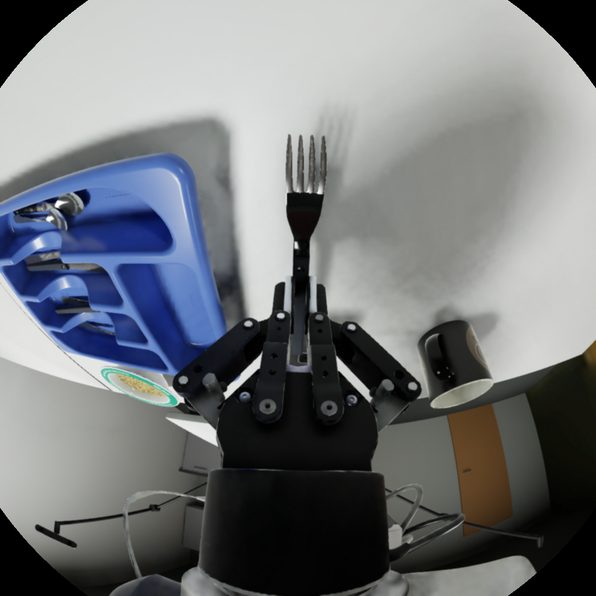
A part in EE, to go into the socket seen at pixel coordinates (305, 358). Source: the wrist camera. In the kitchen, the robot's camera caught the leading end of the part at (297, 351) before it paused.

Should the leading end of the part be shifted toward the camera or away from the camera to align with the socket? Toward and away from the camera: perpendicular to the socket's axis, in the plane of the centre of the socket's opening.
away
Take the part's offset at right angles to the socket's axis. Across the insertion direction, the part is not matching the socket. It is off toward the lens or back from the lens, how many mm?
Toward the lens, 1.9 mm.
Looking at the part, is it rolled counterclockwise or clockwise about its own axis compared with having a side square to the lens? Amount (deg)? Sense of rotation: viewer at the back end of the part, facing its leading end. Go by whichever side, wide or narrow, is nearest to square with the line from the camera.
Can't tell exactly from this view: probably between 23.0° clockwise and 5.0° counterclockwise. I'd look again from closer, or from another side.
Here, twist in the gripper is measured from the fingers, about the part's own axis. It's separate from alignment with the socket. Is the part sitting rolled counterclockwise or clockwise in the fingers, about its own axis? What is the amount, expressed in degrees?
Hard to tell from this view: somewhere between 17.0° clockwise and 12.0° counterclockwise. A closer look or another angle would help.
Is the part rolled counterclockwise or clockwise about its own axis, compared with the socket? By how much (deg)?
Unclear from this view: somewhere between 4.0° clockwise and 25.0° counterclockwise. I'd look again from closer, or from another side.
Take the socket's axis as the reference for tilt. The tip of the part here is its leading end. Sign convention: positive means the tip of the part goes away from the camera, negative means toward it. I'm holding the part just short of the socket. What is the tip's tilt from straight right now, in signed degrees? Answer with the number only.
-4.1
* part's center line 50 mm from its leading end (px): (298, 317)
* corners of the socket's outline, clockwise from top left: (299, 353), (311, 354), (310, 363), (298, 362)
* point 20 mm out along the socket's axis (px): (306, 348)
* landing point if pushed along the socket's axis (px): (297, 359)
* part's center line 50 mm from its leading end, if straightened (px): (299, 320)
